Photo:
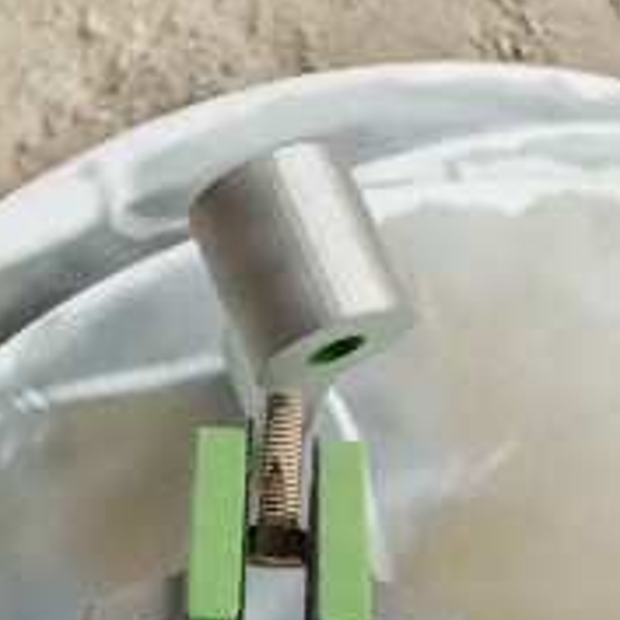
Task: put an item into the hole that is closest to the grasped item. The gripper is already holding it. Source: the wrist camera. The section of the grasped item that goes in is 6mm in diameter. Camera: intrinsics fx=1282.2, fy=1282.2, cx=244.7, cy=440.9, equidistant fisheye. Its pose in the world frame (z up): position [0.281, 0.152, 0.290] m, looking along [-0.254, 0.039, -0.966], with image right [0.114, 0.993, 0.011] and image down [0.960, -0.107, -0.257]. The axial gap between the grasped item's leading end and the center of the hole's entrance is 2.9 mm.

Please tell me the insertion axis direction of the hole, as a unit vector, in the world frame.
[-0.97, -0.25, 0.00]
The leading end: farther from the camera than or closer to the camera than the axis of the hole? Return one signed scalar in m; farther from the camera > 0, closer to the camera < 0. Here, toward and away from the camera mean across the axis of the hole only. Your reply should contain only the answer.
0.0018
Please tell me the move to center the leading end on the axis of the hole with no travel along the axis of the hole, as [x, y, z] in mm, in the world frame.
[-2.2, 8.5, 3.4]
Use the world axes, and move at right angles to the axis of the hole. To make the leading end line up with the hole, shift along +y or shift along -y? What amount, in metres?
+y, 0.0085 m
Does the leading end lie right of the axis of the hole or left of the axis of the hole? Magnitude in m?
Left, 0.0092 m
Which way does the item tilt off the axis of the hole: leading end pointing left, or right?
Right
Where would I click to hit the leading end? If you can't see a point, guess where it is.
(287, 395)
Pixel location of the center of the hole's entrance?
(336, 350)
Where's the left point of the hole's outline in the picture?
(309, 361)
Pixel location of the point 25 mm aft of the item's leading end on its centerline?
(274, 563)
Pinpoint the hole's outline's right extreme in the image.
(363, 339)
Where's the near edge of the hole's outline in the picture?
(333, 342)
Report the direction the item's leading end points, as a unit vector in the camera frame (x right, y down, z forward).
[0.08, -0.97, 0.24]
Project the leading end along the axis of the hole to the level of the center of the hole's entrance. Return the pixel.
(279, 378)
